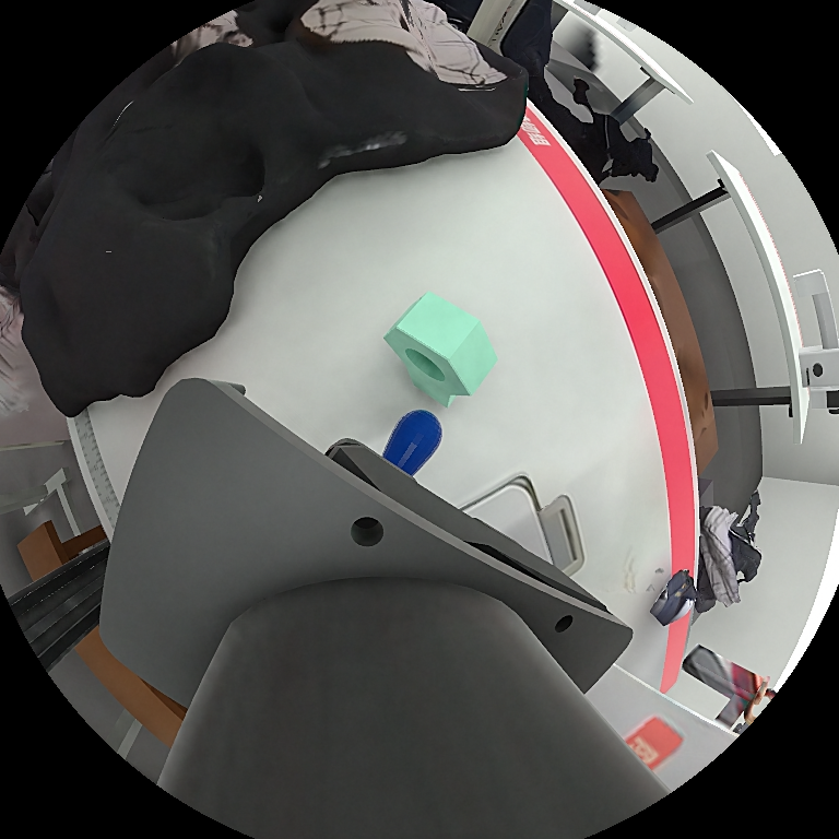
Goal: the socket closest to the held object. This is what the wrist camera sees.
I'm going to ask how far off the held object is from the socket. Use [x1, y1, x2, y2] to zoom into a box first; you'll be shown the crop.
[340, 310, 540, 510]
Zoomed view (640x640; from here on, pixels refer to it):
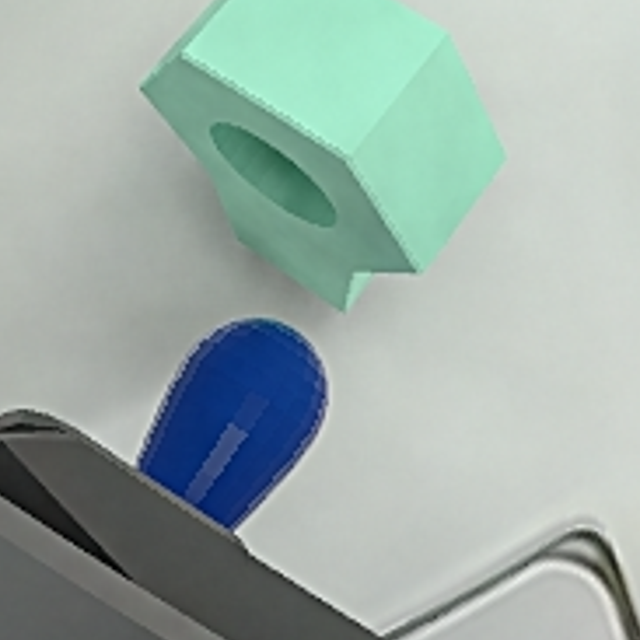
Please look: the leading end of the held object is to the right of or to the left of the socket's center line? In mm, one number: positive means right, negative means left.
15.6
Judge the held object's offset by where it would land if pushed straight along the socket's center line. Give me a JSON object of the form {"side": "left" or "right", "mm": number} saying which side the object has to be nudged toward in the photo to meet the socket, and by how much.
{"side": "left", "mm": 15.6}
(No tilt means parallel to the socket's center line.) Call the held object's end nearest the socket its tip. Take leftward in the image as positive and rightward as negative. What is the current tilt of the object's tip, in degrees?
5°
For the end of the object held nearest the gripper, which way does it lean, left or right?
right
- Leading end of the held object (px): [293, 330]
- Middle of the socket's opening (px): [272, 176]
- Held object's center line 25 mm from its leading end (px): [196, 481]
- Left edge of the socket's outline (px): [209, 128]
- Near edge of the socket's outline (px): [283, 154]
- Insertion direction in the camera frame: [0.60, -0.79, 0.13]
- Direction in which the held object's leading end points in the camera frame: [0.54, -0.83, 0.14]
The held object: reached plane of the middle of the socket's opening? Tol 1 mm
No
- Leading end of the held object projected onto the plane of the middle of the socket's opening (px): [358, 245]
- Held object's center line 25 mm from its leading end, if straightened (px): [184, 473]
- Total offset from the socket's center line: 15.6 mm
